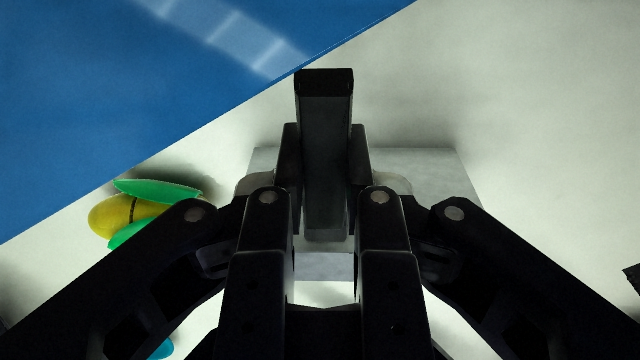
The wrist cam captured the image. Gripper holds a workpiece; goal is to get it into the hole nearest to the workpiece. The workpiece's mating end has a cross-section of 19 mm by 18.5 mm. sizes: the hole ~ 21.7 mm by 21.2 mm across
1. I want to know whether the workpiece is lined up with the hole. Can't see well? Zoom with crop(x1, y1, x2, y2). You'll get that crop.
crop(80, 0, 400, 320)
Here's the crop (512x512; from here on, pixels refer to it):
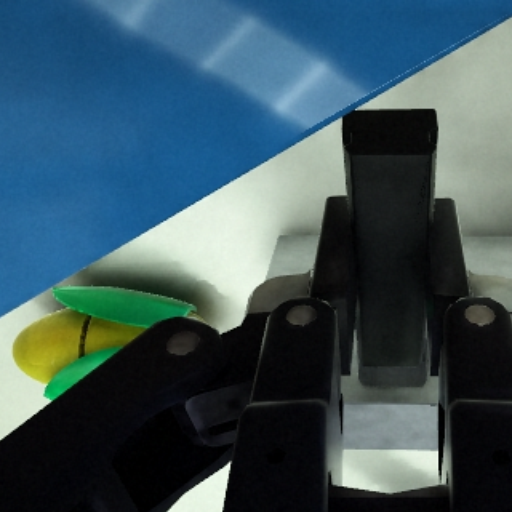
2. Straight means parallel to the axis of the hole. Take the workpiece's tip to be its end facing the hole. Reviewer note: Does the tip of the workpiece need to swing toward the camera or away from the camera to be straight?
The tip needs to swing 10.7° toward the camera.
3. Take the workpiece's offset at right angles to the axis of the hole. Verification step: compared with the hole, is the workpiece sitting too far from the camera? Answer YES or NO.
NO
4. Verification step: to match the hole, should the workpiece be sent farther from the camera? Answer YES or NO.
YES
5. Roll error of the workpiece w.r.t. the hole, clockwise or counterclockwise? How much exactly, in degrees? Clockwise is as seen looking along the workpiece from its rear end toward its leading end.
1.2° counterclockwise
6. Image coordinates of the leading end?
(389, 341)
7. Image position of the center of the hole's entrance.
(391, 360)
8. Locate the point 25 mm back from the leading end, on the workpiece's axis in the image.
(389, 281)
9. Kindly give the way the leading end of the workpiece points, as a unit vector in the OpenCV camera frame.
[0.01, 0.66, 0.75]
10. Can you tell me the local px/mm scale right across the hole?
3.3
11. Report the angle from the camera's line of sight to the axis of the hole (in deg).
44.9
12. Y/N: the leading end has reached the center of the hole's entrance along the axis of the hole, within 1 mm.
No
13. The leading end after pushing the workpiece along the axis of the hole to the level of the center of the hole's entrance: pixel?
(390, 375)
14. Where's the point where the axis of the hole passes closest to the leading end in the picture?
(391, 327)
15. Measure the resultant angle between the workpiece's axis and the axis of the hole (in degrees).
10.7
